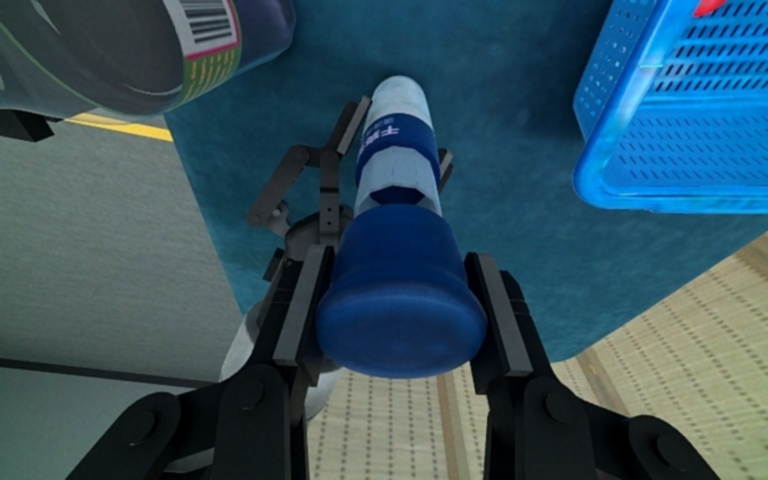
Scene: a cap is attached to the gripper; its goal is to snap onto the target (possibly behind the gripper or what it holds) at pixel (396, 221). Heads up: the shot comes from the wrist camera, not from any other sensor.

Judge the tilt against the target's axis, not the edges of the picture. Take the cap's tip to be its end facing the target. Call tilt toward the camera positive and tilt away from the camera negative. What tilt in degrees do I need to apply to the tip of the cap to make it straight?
+2°
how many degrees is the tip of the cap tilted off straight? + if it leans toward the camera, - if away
-2°
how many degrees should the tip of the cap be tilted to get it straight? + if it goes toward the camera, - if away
+2°
